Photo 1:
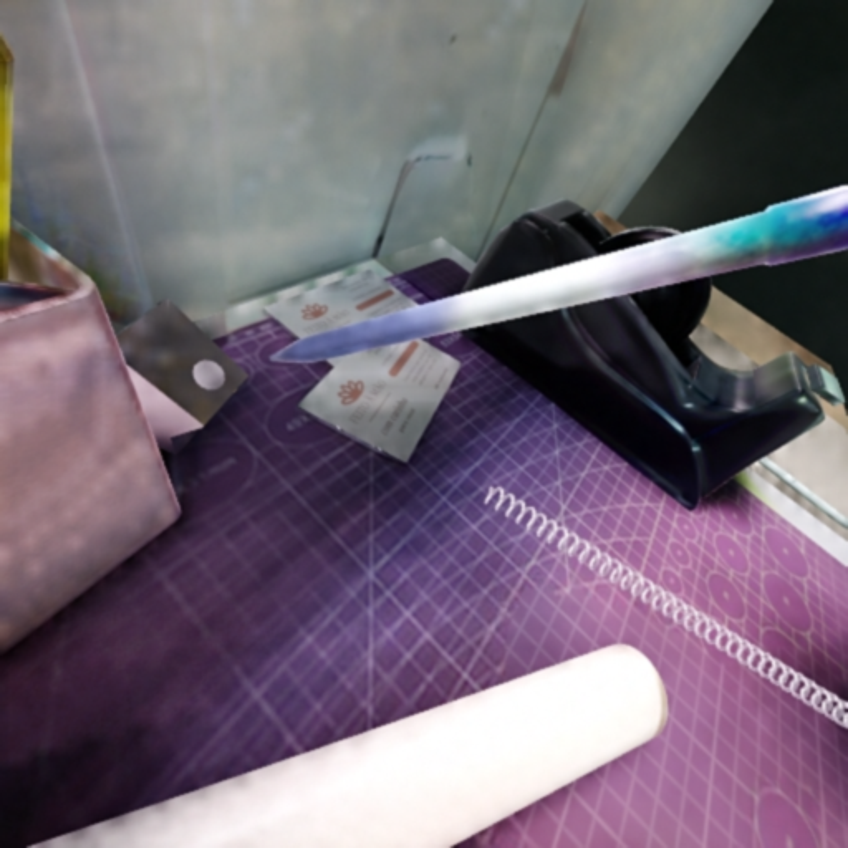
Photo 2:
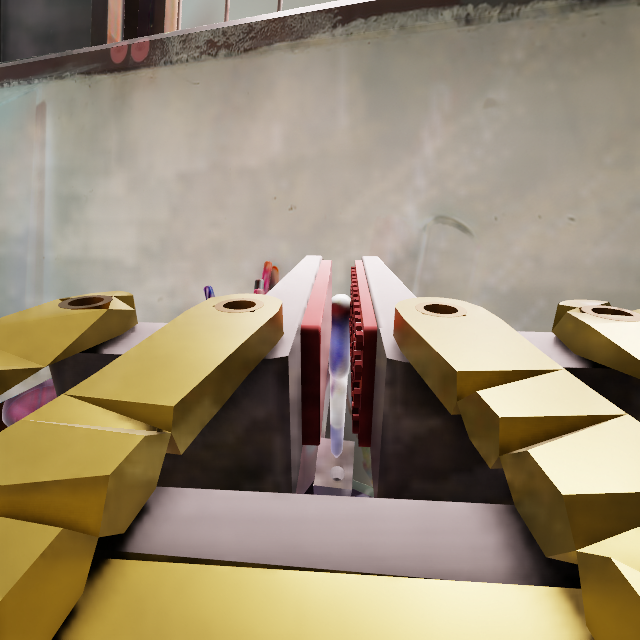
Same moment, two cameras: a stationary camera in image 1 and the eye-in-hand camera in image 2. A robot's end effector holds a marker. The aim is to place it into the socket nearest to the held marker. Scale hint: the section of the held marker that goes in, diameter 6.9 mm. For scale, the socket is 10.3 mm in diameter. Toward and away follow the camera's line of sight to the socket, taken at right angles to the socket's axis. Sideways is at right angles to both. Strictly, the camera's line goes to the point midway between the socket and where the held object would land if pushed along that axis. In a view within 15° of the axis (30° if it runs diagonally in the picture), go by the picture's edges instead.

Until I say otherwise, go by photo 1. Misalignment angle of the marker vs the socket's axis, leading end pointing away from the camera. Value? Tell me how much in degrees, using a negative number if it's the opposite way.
-1

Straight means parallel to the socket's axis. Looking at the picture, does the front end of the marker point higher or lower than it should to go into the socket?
higher

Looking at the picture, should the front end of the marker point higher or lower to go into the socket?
lower

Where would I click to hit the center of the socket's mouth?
[209, 375]

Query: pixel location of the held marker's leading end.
[272, 358]

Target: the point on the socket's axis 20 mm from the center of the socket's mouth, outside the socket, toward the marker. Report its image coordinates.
[240, 360]

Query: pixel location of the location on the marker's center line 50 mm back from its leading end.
[416, 323]

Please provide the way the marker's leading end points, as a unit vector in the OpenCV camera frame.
[-0.86, 0.07, 0.51]

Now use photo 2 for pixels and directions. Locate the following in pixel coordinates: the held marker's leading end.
[336, 456]

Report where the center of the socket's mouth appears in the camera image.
[337, 473]

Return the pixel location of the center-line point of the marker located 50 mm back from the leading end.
[337, 427]

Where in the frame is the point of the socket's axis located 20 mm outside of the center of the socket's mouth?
[338, 461]

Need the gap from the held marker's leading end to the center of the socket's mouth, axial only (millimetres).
35 mm

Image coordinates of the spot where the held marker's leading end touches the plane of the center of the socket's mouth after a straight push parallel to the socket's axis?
[334, 477]

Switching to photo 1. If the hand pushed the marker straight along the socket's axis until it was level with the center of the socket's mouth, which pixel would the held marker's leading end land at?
[214, 384]
